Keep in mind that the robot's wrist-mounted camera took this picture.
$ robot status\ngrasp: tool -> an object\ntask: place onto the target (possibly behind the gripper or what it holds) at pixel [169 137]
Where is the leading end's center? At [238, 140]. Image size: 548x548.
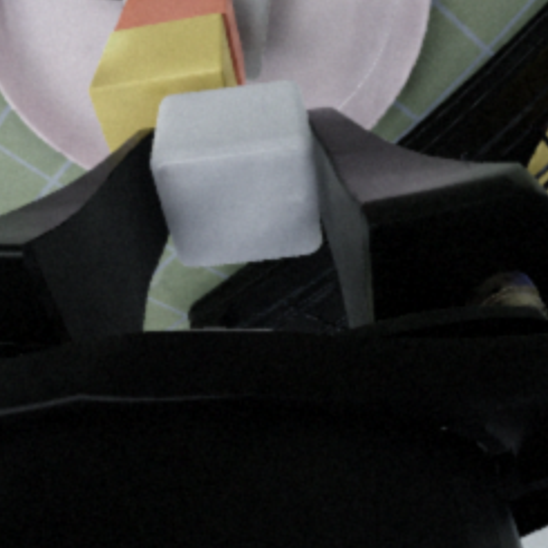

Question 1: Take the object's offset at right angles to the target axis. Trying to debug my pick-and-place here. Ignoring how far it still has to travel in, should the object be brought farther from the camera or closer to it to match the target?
Farther

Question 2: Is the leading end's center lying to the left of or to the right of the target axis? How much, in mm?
right, 17.2 mm

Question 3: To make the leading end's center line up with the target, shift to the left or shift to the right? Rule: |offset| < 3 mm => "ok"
left

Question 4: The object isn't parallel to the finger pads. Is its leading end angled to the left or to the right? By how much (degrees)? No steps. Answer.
0°

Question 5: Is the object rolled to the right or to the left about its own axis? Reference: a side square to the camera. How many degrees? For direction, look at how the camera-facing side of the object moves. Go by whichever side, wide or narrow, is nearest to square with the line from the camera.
left, 6°
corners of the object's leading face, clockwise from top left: [160, 92], [297, 75], [307, 182], [186, 196]
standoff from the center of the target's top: 2.1 mm
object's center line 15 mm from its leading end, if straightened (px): [240, 179]
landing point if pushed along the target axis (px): [237, 135]
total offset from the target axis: 17.3 mm
